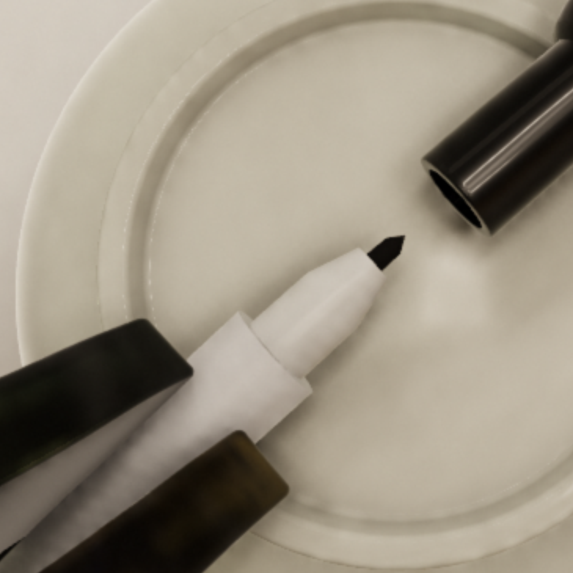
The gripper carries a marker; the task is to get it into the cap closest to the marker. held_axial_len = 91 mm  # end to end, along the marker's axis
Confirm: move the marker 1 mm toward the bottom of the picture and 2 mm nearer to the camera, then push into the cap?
Not yet. That move goes the wrong way. Move the marker 1 mm toward the bottom of the picture and 2 mm further from the camera. Then slide it straight in.

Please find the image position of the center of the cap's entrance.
(455, 198)

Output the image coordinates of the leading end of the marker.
(405, 234)

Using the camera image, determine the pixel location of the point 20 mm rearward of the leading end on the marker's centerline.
(244, 380)

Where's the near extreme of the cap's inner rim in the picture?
(460, 194)

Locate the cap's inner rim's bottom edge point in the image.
(481, 228)

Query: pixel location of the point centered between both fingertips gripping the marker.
(166, 455)

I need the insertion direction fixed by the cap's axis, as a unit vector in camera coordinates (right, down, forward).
[0.75, -0.67, 0.00]

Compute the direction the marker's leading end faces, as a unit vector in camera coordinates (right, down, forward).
[0.74, -0.67, 0.02]

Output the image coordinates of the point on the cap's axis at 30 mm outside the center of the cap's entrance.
(219, 409)

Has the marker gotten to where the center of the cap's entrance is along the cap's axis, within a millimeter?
No

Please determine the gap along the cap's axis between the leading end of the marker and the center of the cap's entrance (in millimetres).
6

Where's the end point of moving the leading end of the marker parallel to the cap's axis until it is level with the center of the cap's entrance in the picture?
(453, 192)
